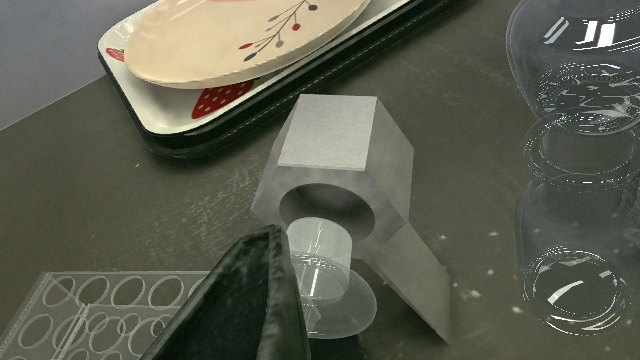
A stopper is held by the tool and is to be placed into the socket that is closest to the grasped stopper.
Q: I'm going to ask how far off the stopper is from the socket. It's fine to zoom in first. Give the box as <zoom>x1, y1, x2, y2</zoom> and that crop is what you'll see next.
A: <zoom>240, 160, 420, 340</zoom>
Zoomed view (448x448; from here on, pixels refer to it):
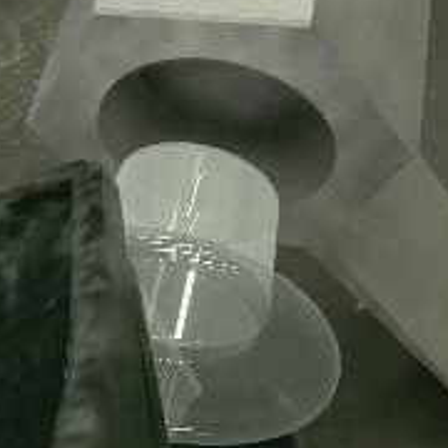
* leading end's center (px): (197, 196)
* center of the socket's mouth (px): (215, 140)
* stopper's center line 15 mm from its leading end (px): (171, 302)
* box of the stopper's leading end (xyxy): [115, 141, 280, 246]
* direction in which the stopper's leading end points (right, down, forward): [0.19, -0.71, 0.68]
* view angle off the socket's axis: 52°
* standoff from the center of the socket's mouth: 1.0 mm
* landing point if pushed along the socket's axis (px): (198, 189)
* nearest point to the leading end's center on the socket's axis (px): (214, 147)
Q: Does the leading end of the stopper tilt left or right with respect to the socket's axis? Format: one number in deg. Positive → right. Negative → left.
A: 1
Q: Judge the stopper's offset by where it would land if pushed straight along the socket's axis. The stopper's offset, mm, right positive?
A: -0.7 mm
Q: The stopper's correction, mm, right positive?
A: 0.7 mm
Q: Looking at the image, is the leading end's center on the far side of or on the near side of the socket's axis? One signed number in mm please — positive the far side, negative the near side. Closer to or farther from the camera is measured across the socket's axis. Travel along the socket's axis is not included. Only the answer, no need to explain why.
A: 10.0
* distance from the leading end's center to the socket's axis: 10.1 mm
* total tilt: 1°
